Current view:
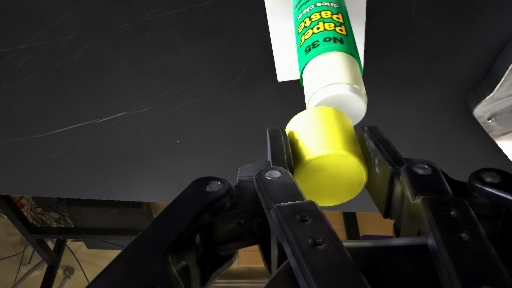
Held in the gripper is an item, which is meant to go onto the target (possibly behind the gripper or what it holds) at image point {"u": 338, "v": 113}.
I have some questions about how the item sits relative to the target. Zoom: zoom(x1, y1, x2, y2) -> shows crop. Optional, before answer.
zoom(200, 10, 390, 200)
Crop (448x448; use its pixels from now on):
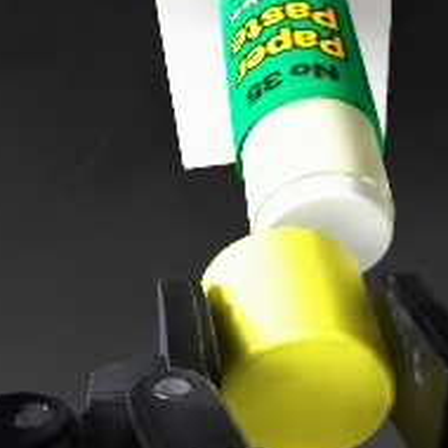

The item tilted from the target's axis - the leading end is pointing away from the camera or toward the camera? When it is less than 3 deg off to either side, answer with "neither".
away

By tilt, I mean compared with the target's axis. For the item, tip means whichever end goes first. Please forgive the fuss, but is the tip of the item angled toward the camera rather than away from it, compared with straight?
No

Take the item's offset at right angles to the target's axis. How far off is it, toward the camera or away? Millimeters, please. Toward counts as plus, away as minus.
-4.0 mm

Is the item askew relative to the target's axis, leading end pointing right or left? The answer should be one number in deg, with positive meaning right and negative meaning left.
-4

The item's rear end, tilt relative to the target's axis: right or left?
right

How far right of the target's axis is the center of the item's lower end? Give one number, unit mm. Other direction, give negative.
-9.8

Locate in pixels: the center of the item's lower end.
(279,294)

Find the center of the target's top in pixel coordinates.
(325,243)

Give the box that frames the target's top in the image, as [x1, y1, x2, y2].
[259, 193, 394, 287]

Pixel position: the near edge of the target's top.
(319,195)

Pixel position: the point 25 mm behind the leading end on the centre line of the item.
(301,386)

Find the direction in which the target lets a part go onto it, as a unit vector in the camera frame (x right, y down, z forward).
[0.00, -0.77, 0.64]

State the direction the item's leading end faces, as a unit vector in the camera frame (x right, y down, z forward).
[-0.02, -0.63, 0.77]

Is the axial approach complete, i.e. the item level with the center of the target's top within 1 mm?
no

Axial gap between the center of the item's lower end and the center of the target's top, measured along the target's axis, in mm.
7.0 mm

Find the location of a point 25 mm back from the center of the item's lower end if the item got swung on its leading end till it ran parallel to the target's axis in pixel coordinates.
(295,405)

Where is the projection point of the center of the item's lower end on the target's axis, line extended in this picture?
(331,271)

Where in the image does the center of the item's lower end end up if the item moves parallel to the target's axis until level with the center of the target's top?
(276,266)
